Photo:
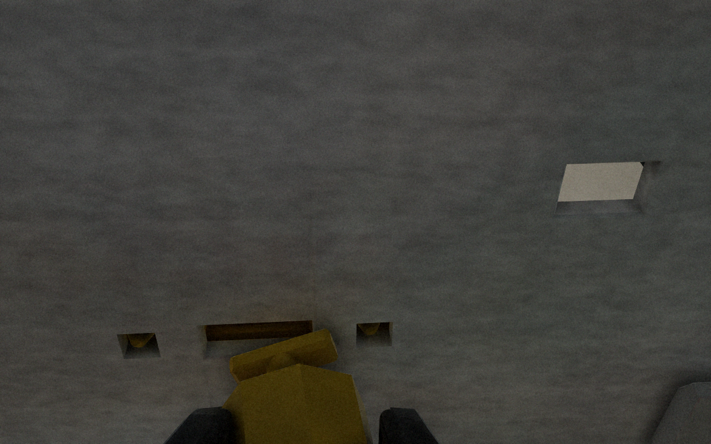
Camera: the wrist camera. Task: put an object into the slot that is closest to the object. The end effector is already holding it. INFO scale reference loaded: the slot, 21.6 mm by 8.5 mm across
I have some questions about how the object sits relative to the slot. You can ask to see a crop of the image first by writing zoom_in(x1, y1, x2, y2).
zoom_in(130, 154, 420, 444)
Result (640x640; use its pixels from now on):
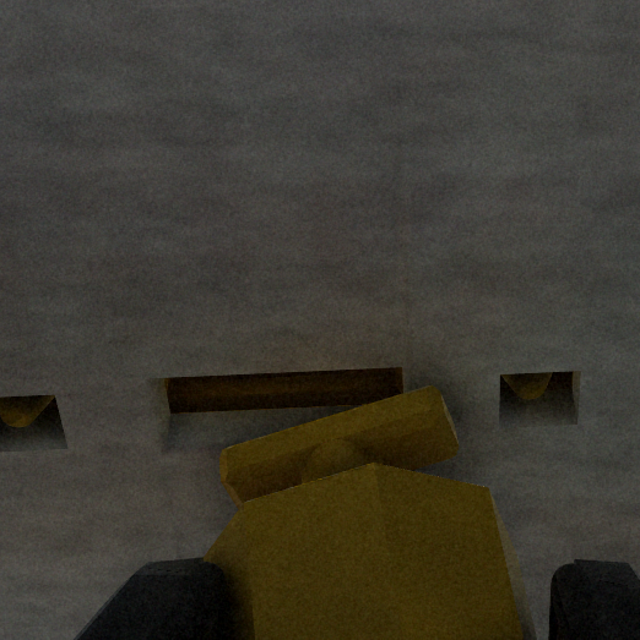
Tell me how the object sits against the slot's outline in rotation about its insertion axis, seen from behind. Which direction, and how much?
Counterclockwise, 14 degrees
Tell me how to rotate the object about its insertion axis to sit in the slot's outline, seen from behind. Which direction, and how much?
Clockwise, 14 degrees
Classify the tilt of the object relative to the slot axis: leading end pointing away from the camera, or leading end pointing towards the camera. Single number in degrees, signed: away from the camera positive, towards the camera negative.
-2
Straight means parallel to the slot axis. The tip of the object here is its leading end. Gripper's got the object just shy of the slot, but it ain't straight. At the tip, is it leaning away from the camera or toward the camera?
Toward
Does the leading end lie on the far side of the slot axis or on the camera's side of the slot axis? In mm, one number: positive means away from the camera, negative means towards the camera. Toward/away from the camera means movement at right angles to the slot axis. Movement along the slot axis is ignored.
-0.6
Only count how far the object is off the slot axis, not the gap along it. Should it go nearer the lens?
No
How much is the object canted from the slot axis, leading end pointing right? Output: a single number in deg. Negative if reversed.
-7
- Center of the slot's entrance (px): (282,412)
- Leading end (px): (336,432)
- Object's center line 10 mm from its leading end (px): (350,527)
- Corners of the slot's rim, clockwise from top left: (153,383), (401,372), (404,438), (166,450)
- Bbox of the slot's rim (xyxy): [153, 372, 404, 450]
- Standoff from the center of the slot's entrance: 2.9 mm
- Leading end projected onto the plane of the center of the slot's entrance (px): (337,408)
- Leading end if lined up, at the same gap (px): (280,436)
